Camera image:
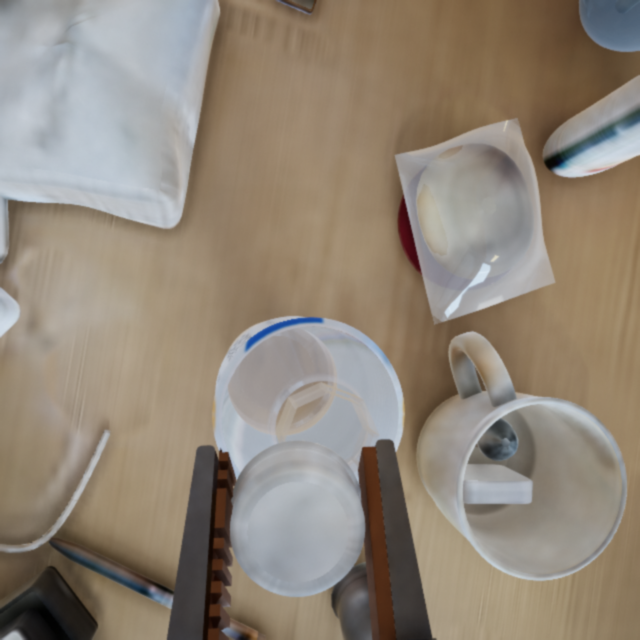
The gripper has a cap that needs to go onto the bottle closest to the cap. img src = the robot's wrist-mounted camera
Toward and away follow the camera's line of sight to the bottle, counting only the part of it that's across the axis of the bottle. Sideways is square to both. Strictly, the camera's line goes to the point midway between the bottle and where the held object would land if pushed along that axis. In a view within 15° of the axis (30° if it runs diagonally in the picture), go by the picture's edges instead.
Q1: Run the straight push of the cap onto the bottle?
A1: No. Tilt the cap's back end 5 deg to the right, pivoting on its leading end. Shift the cap 14 mm to the right and 9 mm nearer to the camera. Then push it straight on.
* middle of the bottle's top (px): [329, 438]
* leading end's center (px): [296, 505]
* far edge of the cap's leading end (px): [326, 562]
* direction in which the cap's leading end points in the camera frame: [-0.06, 0.00, 1.00]
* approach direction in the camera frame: [-0.14, 0.02, 0.99]
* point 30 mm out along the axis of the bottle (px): [353, 468]
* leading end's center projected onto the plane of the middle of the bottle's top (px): [295, 499]
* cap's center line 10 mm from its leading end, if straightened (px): [301, 519]
